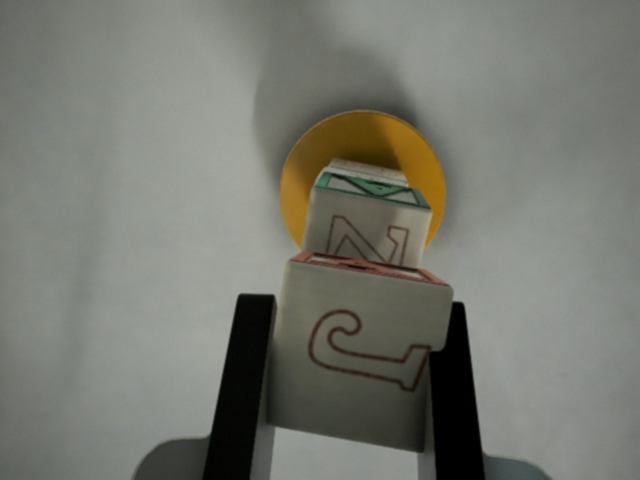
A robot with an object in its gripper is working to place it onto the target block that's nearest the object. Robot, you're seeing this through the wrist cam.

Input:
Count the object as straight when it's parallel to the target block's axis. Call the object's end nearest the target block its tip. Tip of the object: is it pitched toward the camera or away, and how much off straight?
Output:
Away, 13.1°
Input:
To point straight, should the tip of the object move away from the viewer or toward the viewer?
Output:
toward
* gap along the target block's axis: 10 mm
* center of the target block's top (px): (360, 256)
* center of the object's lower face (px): (354, 322)
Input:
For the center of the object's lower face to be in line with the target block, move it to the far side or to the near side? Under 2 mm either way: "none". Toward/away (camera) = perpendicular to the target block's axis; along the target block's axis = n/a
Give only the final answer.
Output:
near side
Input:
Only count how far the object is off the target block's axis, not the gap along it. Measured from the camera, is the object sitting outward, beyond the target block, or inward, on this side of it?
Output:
Outward
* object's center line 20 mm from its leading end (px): (355, 343)
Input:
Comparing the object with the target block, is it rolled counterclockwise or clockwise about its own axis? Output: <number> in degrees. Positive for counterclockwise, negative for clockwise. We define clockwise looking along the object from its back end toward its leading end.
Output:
2.2
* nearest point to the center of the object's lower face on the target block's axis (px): (359, 270)
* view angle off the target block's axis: 17.1°
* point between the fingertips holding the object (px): (349, 319)
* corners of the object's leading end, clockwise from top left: (301, 249), (429, 269), (408, 396), (282, 374)
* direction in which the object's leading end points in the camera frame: [0.06, -0.04, 1.00]
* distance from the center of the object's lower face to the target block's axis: 13 mm
